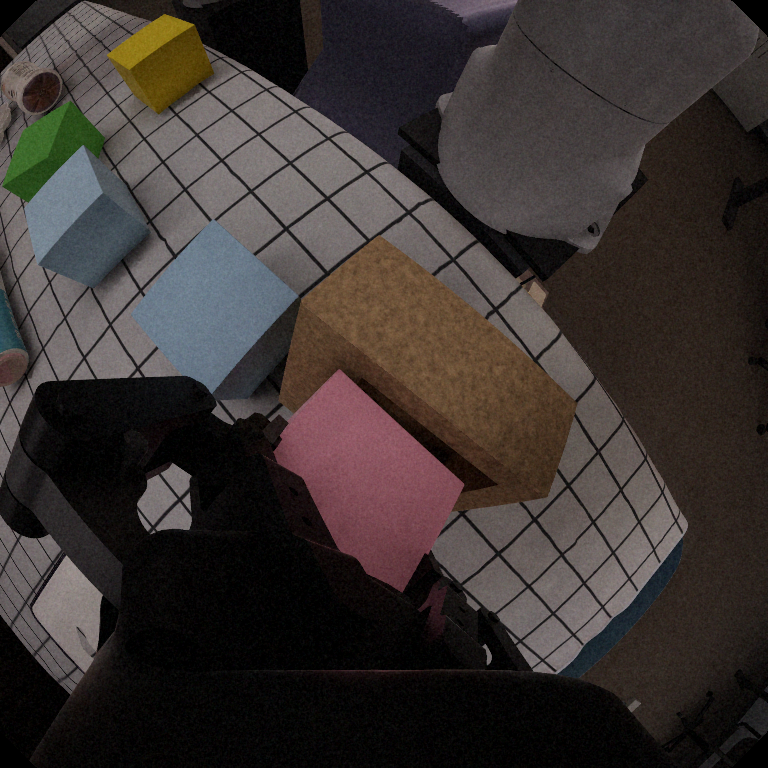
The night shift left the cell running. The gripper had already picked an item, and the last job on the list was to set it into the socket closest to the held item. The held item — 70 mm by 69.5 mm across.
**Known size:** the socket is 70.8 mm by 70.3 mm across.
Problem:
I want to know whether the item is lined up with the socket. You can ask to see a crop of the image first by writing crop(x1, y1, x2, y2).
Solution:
crop(210, 270, 540, 600)
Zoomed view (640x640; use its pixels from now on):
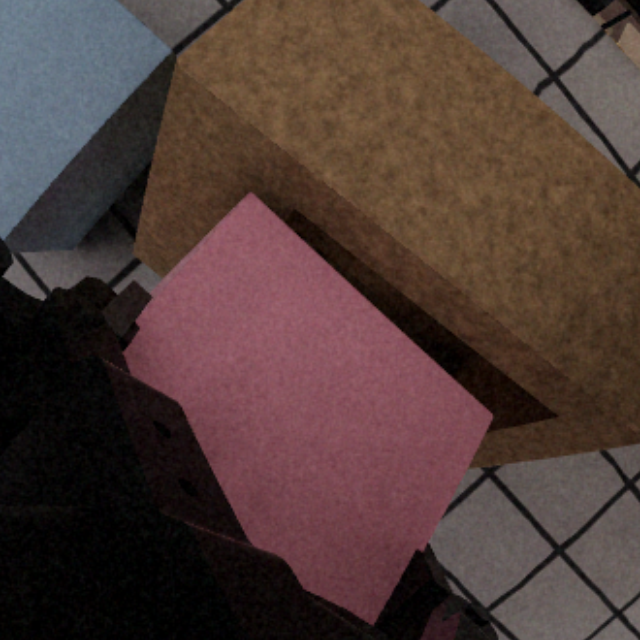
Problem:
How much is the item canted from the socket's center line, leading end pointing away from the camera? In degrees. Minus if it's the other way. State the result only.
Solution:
5
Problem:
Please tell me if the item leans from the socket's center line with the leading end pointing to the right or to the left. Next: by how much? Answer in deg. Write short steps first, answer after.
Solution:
Leading end at (304, 343)
30 mm back along its center line: (234, 441)
If it were straight, that would be at (233, 443)
The difference has a component of 0.5 px to the right
At about 4.45 px/mm, that's 0.5 / 4.45 = 0.1 mm
Its tail end leans asin(0.1 / 30) = 0° that way
Final answer: 0°
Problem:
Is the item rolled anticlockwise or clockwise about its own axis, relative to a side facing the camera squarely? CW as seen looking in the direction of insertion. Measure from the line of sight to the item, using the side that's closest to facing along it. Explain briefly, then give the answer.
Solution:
Across its leading end, its midline runs from (196, 245) to (405, 430)
Square to the camera, that would run from (188, 259) to (422, 424)
So it's rolled about 15° clockwise
Final answer: clockwise
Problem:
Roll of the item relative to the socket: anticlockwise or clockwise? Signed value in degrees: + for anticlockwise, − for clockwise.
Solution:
-8
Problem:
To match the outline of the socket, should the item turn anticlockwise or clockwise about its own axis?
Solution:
anticlockwise
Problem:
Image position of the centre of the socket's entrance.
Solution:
(365, 352)
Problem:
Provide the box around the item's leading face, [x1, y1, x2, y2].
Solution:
[158, 189, 496, 440]
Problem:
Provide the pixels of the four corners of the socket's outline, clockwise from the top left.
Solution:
(289, 203), (559, 416), (413, 446), (221, 300)
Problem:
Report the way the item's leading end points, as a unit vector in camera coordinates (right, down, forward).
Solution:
[0.50, -0.65, 0.57]
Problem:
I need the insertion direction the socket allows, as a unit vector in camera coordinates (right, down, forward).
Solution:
[0.52, -0.69, 0.50]
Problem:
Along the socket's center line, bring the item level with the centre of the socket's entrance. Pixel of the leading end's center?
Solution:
(317, 325)
